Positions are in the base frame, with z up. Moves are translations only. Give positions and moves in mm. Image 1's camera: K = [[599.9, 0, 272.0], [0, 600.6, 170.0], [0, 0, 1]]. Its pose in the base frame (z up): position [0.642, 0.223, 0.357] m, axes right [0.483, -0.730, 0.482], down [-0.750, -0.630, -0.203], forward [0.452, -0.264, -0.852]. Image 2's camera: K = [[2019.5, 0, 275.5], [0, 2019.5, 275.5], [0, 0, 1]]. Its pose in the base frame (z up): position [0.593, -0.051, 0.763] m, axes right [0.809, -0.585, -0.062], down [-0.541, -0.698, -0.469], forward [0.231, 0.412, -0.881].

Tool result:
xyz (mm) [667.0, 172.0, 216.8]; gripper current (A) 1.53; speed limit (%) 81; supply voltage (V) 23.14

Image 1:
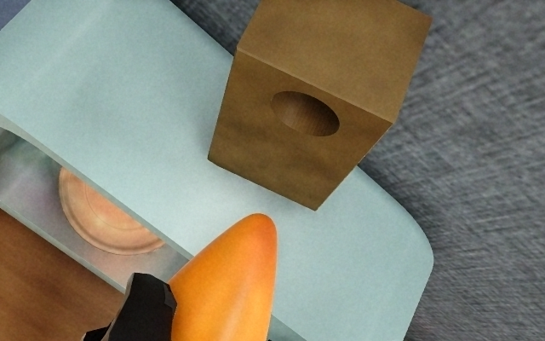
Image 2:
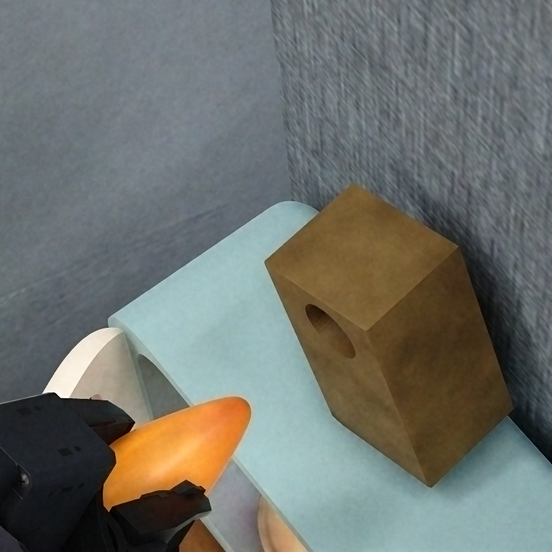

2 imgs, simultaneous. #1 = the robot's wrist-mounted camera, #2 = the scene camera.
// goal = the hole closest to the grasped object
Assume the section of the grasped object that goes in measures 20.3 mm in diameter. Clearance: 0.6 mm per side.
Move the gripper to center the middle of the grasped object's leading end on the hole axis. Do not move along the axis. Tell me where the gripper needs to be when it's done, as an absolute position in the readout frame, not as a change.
[667.0, 172.3, 213.4]
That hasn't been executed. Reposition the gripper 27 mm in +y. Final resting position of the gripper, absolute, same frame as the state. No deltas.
[667.0, 199.0, 216.8]
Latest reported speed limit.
81%
